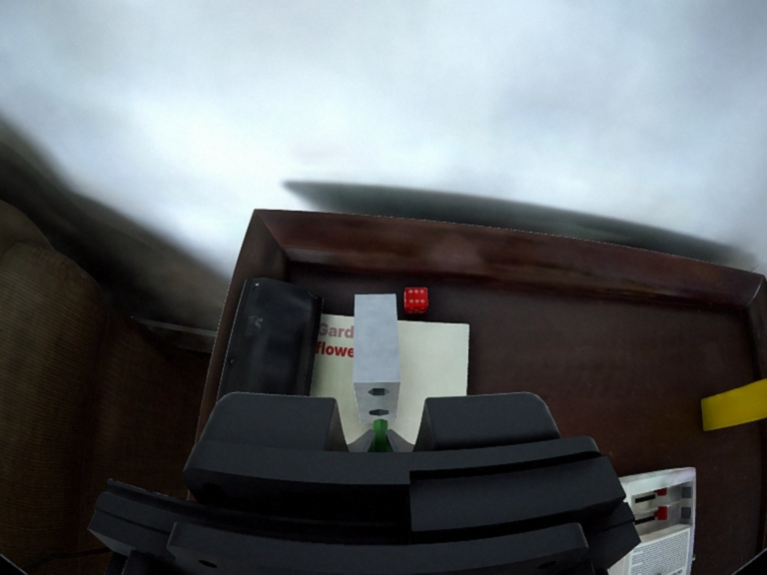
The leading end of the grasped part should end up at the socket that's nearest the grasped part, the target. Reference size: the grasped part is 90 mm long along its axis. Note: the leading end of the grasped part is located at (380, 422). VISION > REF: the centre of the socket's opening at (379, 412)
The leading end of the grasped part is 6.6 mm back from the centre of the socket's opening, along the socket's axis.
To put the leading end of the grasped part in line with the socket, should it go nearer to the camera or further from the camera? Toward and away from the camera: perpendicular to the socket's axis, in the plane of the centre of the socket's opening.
further

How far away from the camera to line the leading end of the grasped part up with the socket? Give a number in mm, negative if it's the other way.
5

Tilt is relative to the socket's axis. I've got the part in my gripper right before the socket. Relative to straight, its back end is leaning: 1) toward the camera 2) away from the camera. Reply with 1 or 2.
1

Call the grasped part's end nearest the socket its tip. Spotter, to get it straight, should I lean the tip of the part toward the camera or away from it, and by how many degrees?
Toward the camera, 13°
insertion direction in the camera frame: [-0.03, -0.78, 0.62]
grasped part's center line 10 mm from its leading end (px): (380, 440)
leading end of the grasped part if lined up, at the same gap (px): (379, 424)
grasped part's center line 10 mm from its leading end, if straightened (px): (380, 442)
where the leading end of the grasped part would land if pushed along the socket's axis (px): (380, 409)
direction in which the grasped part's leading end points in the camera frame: [-0.01, -0.62, 0.78]
